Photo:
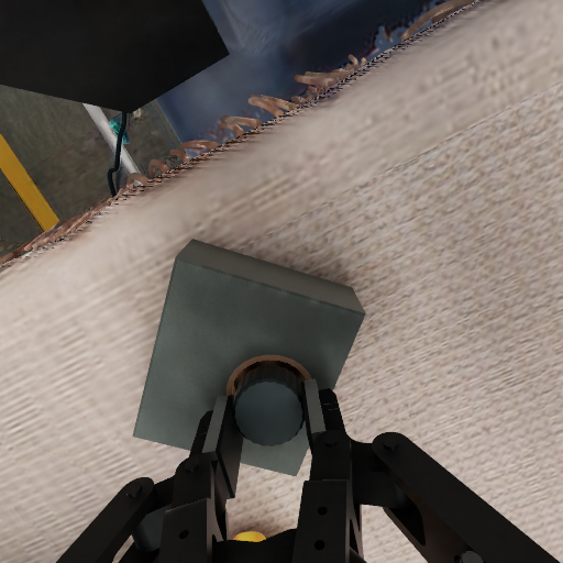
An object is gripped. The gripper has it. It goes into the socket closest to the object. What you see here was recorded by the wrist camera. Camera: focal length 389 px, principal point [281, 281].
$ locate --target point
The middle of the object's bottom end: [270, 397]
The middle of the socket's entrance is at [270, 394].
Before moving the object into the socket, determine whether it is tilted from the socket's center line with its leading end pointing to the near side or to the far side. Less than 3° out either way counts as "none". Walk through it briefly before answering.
If it were straight, the object would be seen about 36° from end-on
It's seen about 25° from end-on
Its rear end leans 36 - 25 = 11° to the near side, so its leading end points to the far side
Answer: far side
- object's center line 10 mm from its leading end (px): [269, 408]
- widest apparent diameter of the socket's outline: 78 px
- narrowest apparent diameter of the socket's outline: 66 px
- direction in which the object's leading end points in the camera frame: [0.02, -0.15, 0.99]
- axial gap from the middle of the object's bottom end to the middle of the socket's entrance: 3.3 mm
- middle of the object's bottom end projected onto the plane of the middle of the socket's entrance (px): [270, 393]
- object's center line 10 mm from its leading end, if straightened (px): [269, 412]
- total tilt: 11°
